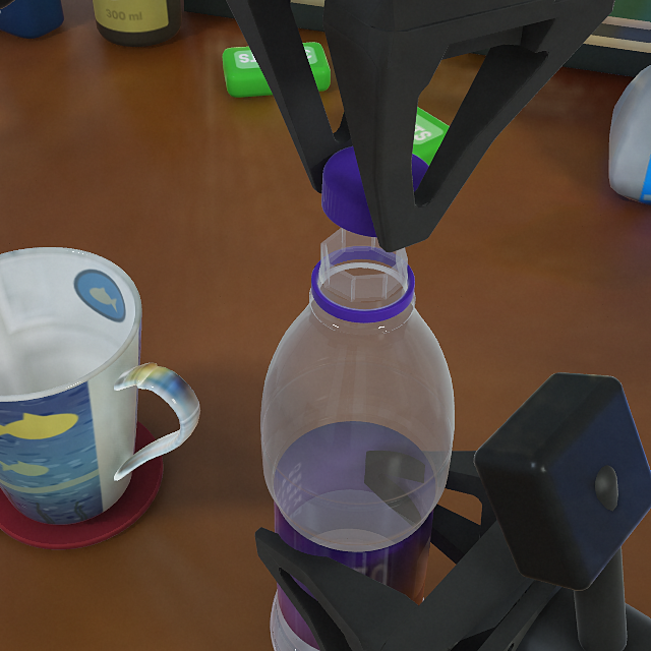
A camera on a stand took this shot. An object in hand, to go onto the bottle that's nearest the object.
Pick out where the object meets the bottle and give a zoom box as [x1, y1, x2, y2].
[260, 130, 470, 340]
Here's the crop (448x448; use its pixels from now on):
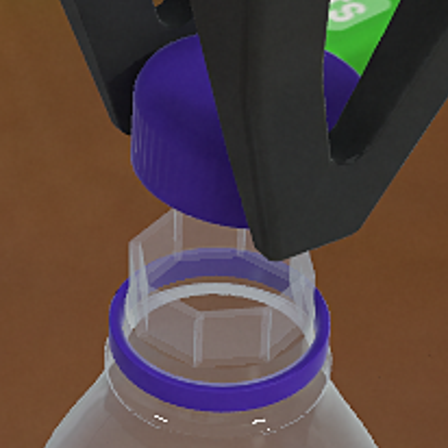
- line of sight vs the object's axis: 57°

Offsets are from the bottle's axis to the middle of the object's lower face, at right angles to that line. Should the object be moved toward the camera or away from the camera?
toward the camera

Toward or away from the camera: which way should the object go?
Toward the camera

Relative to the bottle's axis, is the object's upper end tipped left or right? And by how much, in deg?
4° right

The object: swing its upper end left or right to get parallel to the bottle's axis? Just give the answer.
left

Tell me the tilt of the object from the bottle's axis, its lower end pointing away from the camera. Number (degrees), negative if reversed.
-3

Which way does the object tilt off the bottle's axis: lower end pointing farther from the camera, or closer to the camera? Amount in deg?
3° closer
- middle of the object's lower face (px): (245, 163)
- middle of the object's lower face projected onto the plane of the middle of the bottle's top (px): (242, 226)
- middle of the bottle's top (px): (222, 258)
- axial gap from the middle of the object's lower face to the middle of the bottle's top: 10.2 mm
